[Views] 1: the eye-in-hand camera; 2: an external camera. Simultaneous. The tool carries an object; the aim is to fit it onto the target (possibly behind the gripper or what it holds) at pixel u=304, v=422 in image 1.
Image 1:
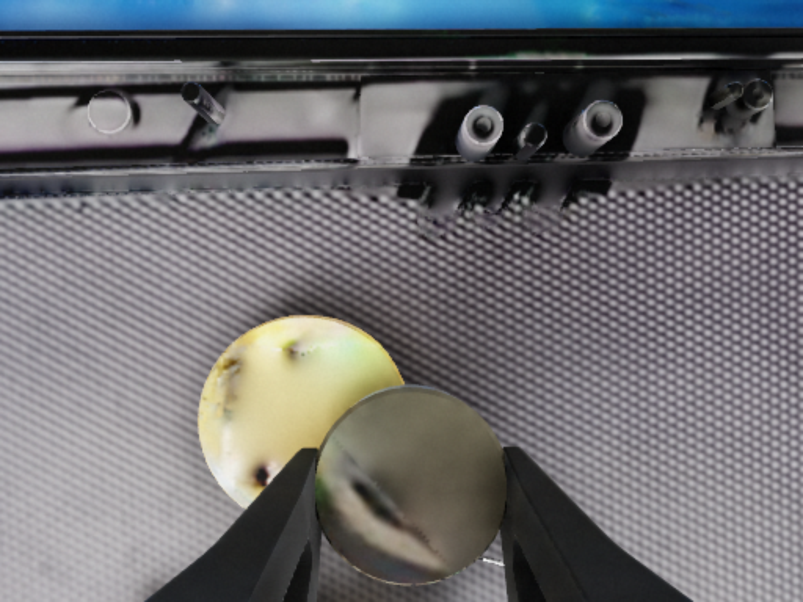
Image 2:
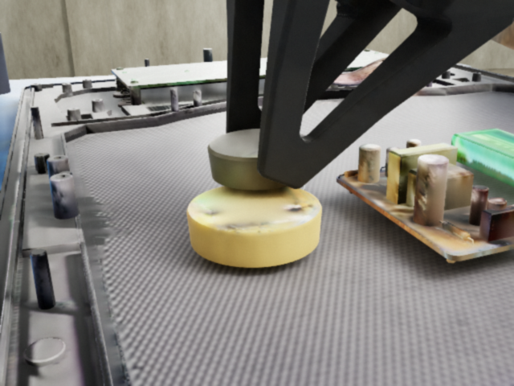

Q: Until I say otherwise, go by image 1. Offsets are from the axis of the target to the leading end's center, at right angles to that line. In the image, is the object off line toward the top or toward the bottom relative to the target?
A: Toward the bottom
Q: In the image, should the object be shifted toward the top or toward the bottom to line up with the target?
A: Toward the top
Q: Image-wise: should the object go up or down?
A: Up
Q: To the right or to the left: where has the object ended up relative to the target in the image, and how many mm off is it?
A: To the right, 19.2 mm
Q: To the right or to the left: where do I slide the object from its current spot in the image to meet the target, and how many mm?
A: To the left, 19.2 mm
